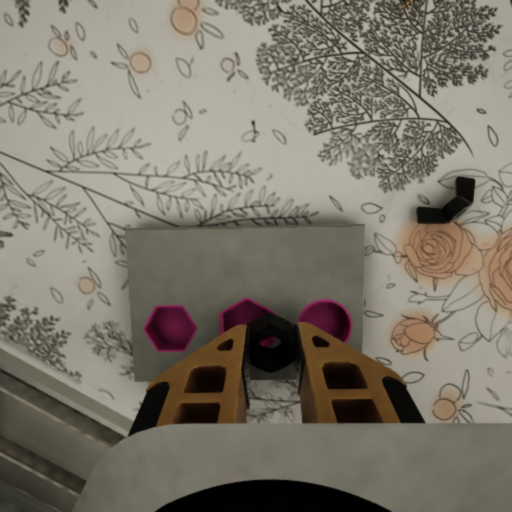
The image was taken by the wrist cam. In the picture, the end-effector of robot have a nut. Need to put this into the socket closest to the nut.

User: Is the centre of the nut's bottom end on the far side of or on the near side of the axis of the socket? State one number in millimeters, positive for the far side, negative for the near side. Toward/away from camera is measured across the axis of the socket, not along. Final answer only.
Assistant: 0
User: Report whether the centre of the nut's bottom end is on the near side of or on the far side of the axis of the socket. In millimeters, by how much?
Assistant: 0 mm
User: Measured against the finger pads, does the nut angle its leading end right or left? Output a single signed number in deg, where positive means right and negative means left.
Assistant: 0
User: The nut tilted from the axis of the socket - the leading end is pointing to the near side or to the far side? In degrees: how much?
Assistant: near side, 11°
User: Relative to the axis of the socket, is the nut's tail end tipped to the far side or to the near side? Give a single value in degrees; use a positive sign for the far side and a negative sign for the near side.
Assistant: +11
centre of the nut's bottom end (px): (269, 334)
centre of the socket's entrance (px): (247, 327)
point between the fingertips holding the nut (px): (269, 328)
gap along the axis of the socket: 9 mm
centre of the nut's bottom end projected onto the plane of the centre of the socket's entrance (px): (268, 326)
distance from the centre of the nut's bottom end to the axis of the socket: 9 mm
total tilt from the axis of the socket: 11°
